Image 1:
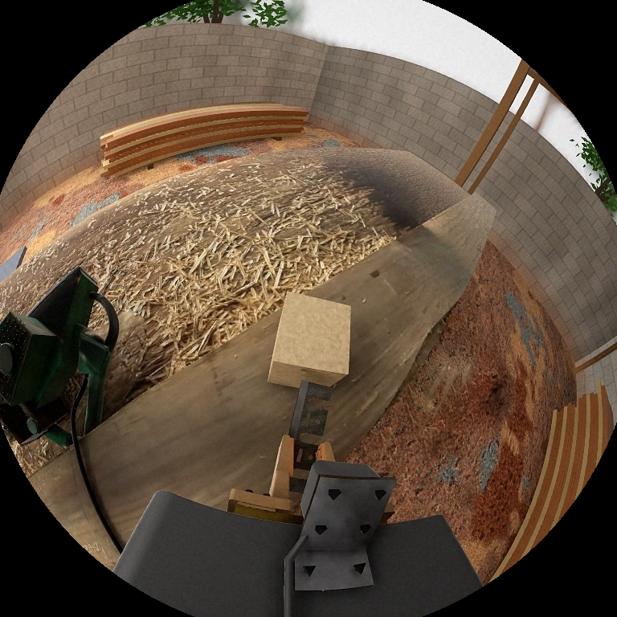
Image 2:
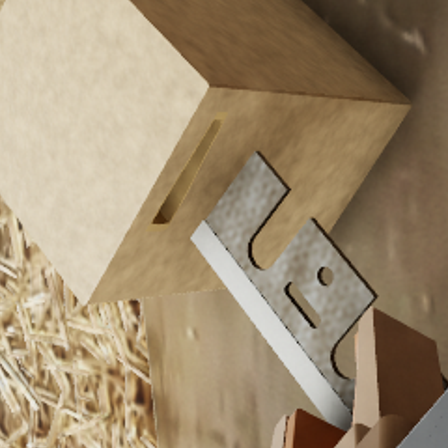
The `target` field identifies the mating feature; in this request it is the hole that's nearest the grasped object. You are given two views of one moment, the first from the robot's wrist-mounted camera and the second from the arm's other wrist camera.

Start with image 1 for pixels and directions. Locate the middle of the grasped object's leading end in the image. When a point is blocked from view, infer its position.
(317, 383)
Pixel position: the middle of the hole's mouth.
(318, 372)
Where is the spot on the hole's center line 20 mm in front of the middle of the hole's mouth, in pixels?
(315, 398)
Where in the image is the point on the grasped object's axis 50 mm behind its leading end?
(302, 448)
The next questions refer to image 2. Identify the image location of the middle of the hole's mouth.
(189, 173)
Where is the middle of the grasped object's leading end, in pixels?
(225, 195)
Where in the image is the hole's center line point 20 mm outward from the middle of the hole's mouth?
(246, 238)
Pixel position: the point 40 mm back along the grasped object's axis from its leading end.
(344, 347)
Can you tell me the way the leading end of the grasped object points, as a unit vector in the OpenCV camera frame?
[-0.60, -0.69, 0.41]
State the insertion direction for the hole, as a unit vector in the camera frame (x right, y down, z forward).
[-0.62, -0.63, 0.47]
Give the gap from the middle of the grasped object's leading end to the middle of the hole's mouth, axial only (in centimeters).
0.80 cm
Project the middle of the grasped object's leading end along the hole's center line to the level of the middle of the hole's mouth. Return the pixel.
(202, 170)
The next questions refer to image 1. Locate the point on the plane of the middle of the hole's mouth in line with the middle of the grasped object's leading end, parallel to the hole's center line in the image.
(318, 374)
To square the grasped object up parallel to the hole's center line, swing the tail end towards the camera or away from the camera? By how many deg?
Towards, 1°
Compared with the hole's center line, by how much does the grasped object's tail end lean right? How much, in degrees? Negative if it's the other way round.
-5
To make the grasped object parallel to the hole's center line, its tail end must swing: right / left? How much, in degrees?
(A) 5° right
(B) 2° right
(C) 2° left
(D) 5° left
A
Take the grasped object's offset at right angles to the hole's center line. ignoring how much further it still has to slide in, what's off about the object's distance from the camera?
it's too far
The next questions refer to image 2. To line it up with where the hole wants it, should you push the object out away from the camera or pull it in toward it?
Pull in
